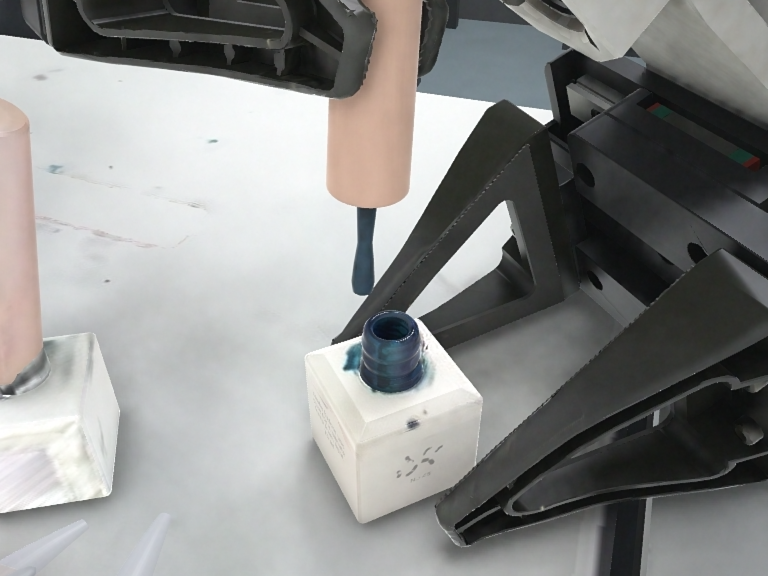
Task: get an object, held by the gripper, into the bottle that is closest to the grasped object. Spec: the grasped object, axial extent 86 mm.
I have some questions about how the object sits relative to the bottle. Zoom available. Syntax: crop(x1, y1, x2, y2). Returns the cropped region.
crop(260, 180, 470, 390)
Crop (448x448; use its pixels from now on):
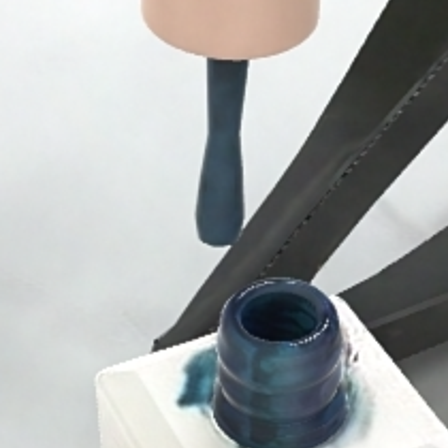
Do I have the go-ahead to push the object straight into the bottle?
Not yet. Tilt the object's top 4 degrees left, pivoting on its leading end. Shift the object 6 mm right and 4 mm towards the camera. Then push it straight in.
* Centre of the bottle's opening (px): (279, 312)
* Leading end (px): (218, 241)
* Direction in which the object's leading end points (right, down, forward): [-0.06, 0.80, 0.60]
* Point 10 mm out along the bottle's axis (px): (280, 230)
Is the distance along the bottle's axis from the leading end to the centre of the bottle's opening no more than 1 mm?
No
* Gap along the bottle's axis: 5 mm
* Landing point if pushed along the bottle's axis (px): (219, 282)
